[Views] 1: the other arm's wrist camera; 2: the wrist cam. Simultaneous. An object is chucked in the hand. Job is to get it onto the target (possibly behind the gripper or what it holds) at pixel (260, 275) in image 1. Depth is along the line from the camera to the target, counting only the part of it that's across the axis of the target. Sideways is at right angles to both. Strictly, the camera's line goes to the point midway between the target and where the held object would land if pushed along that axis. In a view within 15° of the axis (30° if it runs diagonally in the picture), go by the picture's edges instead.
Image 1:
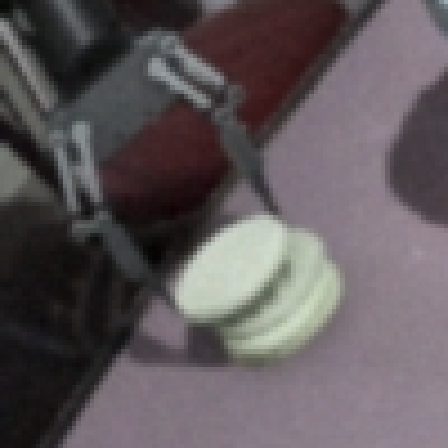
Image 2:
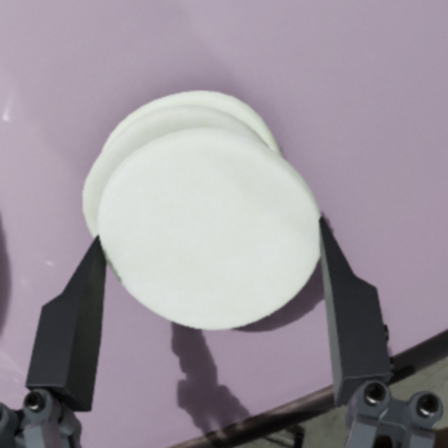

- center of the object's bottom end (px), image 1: (235, 274)
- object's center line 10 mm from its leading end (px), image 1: (225, 260)
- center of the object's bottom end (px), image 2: (209, 230)
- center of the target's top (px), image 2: (180, 214)
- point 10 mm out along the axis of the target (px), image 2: (175, 227)
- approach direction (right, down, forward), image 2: [0.16, -0.45, 0.88]
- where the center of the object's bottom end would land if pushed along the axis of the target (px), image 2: (212, 219)
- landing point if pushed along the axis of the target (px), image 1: (243, 286)
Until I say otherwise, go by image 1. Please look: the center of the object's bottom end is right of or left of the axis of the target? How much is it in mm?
11.6 mm left
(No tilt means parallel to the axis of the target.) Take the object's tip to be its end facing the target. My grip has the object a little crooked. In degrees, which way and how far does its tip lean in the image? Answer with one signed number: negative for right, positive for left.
-2.4°
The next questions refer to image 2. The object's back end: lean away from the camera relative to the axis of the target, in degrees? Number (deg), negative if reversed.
1.5
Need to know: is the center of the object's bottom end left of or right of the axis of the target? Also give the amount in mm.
11.6 mm right
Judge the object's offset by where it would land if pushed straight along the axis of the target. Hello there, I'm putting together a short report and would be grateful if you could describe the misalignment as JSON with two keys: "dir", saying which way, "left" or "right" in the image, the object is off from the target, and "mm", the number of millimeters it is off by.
{"dir": "right", "mm": 11.6}
